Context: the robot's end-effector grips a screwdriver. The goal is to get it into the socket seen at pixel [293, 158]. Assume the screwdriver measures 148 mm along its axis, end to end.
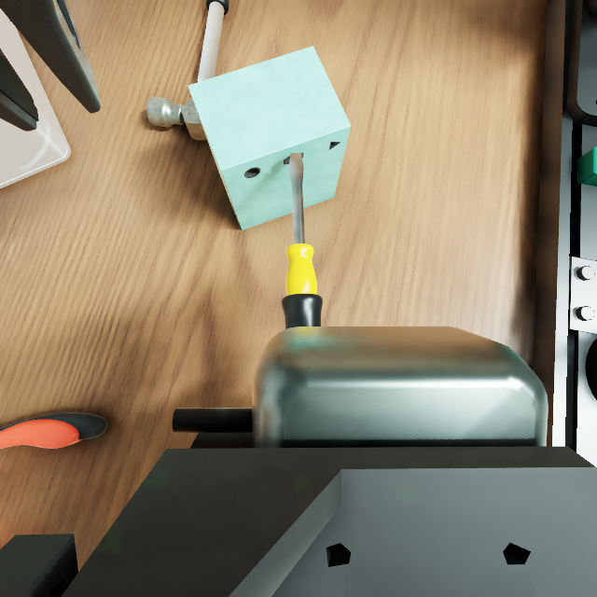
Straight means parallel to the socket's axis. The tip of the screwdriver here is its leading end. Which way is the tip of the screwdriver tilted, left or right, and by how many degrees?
Right, 19 degrees
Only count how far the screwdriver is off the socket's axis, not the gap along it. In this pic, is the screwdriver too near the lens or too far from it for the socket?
Too near
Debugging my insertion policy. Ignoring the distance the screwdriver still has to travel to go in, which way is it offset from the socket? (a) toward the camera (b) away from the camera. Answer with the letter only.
a
